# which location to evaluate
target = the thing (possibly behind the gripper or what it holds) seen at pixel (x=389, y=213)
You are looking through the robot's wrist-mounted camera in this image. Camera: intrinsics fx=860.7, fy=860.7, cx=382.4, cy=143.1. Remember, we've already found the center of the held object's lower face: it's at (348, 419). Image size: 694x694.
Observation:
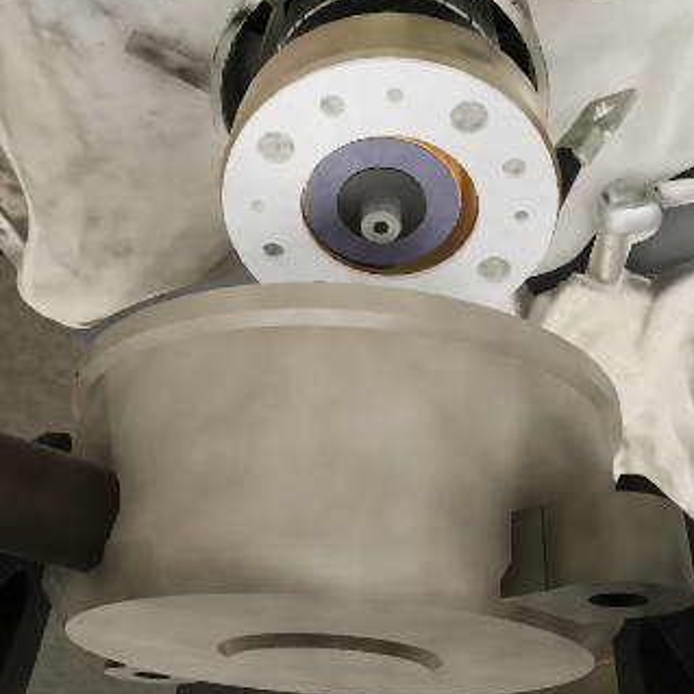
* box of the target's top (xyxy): [221, 63, 559, 336]
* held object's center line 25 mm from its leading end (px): (331, 636)
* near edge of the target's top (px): (400, 62)
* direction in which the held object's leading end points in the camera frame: [0.05, -0.77, 0.64]
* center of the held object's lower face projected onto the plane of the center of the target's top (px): (361, 264)
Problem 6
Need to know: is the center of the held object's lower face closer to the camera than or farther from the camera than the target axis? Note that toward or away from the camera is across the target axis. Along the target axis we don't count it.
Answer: farther
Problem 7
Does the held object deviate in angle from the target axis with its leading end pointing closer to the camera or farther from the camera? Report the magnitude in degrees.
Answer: closer, 18 degrees
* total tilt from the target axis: 18 degrees
